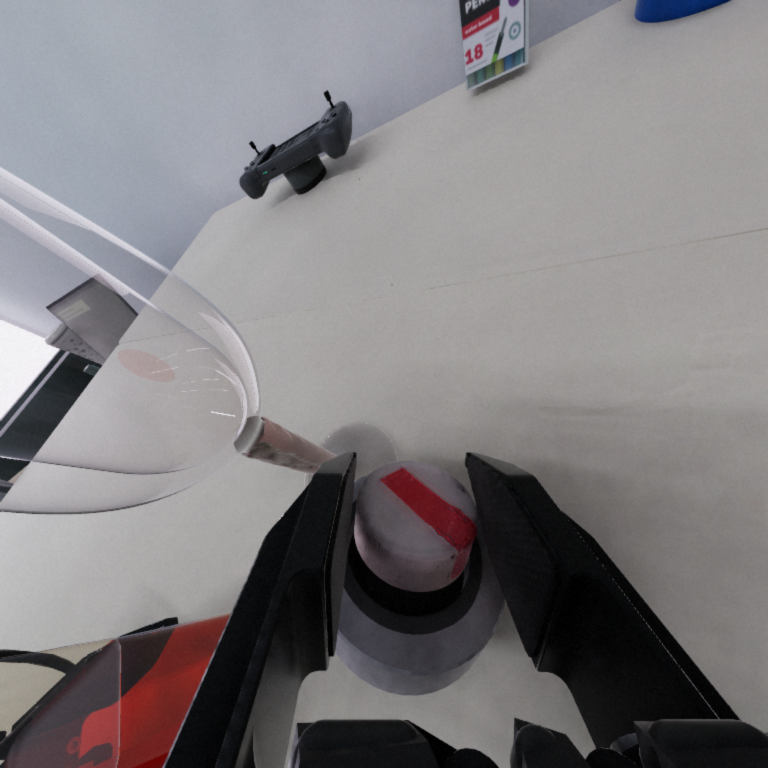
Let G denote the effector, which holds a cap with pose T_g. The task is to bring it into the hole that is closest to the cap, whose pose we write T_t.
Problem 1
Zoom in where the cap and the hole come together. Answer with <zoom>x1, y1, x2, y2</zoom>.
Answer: <zoom>280, 480, 560, 760</zoom>
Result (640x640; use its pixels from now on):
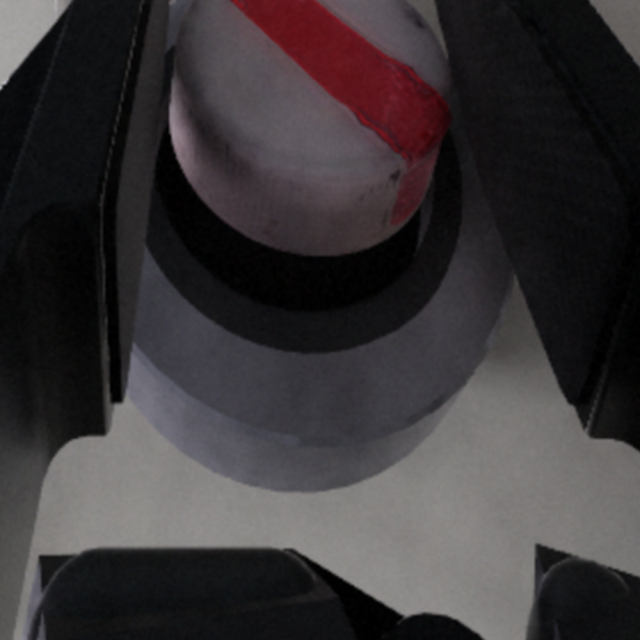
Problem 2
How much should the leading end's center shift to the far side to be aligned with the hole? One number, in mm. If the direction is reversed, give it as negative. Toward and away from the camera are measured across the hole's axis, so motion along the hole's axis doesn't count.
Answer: -1.8
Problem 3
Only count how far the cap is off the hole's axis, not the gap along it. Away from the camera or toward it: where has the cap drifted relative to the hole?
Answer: Away from it
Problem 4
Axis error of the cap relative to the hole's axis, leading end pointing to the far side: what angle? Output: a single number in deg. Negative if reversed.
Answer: -6
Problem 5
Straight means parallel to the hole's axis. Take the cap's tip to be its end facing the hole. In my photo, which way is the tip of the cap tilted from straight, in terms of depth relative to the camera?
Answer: Toward the camera
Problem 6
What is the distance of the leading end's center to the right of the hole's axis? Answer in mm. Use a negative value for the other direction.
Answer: 0.2
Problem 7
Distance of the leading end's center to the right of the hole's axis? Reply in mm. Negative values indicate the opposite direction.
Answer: 0.2
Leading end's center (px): (300, 113)
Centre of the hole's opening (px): (293, 141)
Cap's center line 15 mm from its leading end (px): (313, 40)
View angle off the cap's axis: 39°
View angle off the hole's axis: 30°
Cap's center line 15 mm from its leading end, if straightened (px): (312, 50)
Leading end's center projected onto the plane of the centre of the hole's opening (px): (296, 131)
